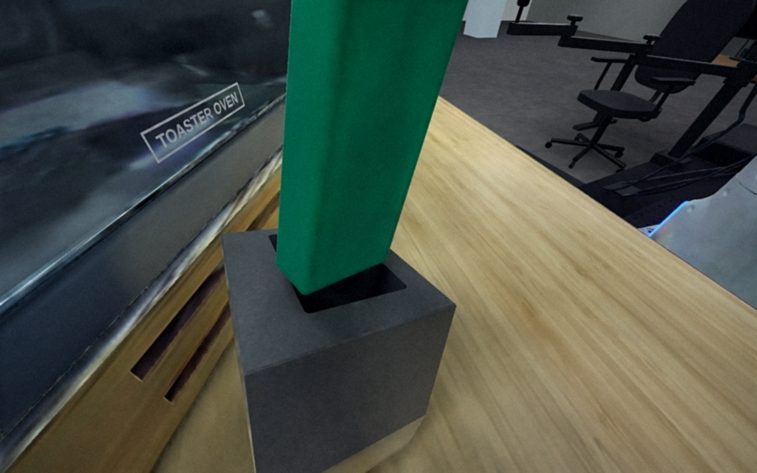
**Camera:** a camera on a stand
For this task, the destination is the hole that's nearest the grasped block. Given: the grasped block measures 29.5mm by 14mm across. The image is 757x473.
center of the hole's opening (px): (350, 284)
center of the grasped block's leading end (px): (335, 263)
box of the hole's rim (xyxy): [289, 262, 408, 314]
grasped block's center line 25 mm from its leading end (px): (351, 181)
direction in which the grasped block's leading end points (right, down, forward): [-0.23, 0.83, 0.51]
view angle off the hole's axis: 55°
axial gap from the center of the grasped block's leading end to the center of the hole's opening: 6 mm
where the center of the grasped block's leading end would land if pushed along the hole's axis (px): (334, 280)
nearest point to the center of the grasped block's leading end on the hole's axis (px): (352, 267)
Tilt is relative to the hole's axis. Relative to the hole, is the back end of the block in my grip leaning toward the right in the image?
Yes
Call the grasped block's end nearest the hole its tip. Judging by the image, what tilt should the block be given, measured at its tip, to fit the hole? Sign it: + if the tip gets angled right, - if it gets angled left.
7°
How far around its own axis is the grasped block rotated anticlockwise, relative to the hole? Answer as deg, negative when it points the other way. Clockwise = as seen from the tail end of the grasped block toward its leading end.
16
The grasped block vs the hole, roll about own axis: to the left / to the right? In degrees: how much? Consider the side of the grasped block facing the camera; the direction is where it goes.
16° right
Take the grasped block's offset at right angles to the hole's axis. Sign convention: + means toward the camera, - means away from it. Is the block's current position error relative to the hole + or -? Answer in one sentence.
The error is -.
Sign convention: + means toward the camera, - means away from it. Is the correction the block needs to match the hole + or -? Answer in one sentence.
The correction is +.
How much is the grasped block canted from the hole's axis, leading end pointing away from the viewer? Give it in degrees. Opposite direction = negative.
7
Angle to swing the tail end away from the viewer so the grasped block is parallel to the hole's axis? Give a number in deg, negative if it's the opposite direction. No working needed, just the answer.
7
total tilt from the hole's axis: 10°
